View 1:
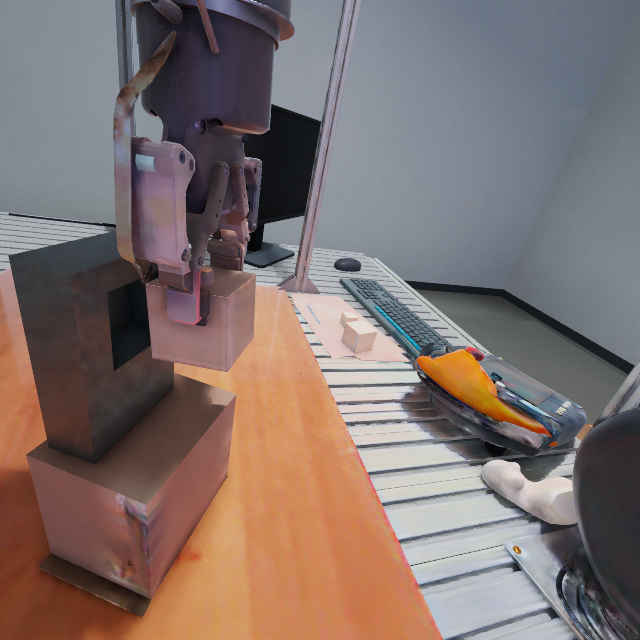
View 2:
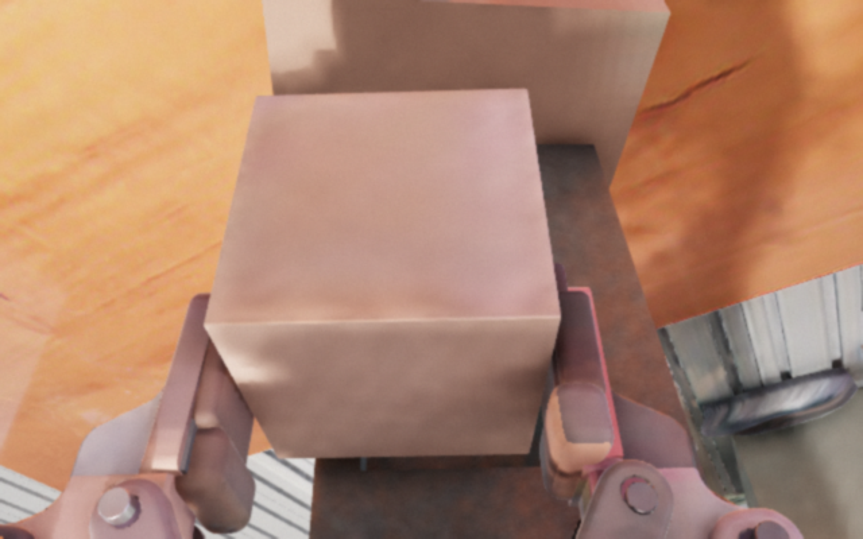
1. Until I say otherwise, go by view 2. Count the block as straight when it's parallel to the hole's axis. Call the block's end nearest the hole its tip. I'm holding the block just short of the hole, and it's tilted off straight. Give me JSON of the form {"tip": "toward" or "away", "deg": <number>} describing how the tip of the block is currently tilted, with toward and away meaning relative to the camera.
{"tip": "away", "deg": 6}

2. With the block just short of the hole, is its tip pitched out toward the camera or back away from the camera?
Back away from the camera

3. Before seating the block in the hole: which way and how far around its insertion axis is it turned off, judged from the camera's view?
clockwise 2°

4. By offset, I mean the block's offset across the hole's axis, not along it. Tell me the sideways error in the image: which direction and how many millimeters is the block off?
Left, 19 mm

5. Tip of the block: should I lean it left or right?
Left.

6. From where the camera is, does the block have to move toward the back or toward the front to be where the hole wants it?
back

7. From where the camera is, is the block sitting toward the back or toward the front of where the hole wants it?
front
